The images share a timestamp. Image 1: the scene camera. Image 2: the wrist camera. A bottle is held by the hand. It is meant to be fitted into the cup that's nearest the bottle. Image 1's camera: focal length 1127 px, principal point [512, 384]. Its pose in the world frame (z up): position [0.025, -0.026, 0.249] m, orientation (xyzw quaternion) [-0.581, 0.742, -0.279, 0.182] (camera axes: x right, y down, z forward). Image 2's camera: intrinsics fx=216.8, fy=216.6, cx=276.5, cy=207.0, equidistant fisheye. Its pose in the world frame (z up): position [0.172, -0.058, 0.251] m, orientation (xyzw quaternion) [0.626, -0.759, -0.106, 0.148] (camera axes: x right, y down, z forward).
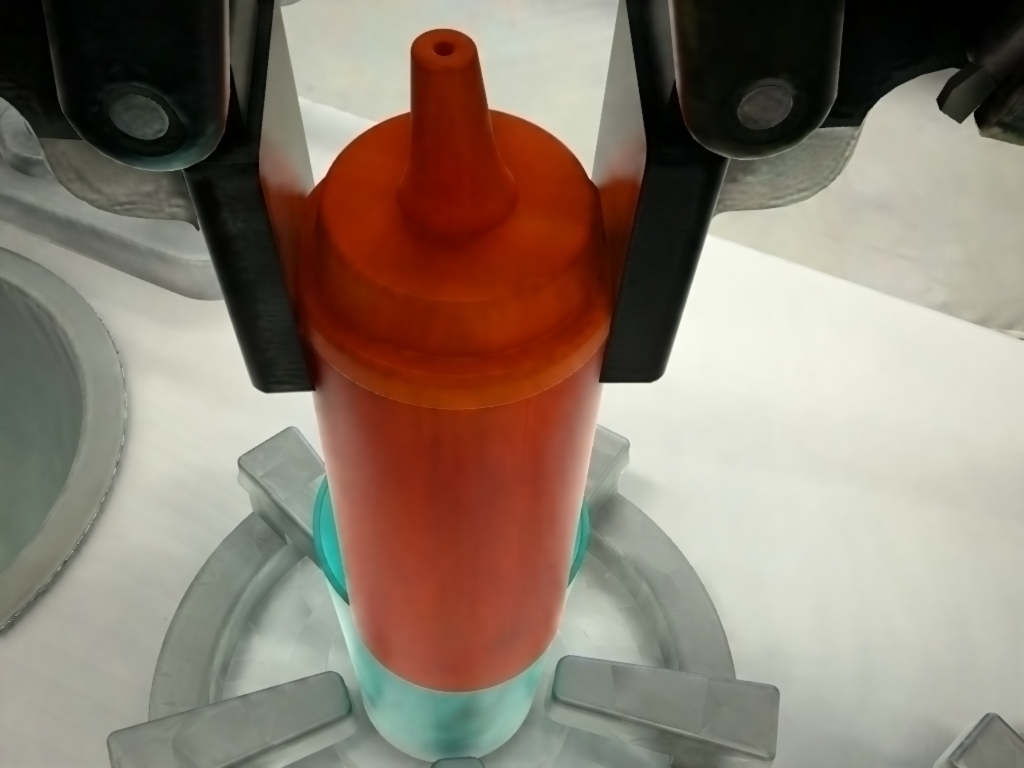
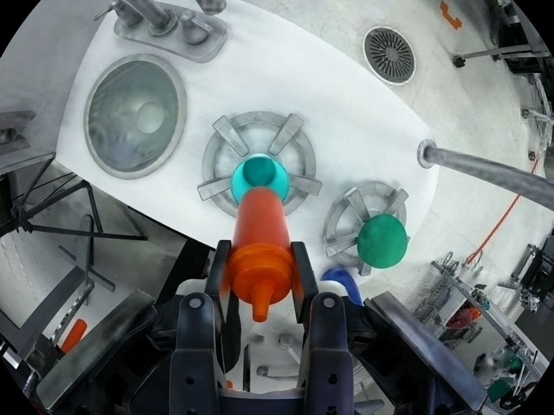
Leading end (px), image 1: [457, 595]
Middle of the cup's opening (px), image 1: [451, 514]
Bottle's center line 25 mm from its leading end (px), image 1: [461, 514]
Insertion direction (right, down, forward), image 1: [-0.05, 0.63, 0.78]
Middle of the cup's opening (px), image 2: [259, 185]
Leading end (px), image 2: [260, 206]
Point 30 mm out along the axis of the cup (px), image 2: [260, 196]
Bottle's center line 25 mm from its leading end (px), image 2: [261, 218]
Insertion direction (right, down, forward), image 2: [-0.09, -0.35, 0.93]
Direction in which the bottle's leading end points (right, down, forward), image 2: [-0.10, -0.35, 0.93]
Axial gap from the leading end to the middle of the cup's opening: 2 mm
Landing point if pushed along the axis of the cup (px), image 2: [260, 205]
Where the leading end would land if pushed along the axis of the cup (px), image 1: [457, 601]
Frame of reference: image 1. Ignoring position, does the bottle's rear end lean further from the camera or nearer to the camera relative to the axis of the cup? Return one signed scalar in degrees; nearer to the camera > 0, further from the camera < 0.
0
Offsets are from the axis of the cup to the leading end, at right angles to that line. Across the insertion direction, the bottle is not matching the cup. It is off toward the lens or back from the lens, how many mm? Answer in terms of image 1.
Toward the lens, 17 mm.
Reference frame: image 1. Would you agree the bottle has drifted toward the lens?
Yes
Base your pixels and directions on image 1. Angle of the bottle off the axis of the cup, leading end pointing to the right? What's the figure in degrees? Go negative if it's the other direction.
-1
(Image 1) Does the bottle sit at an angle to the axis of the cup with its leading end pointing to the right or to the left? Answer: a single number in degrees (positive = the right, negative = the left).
-1
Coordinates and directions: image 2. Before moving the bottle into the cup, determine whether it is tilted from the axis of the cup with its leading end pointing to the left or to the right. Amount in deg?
1° left
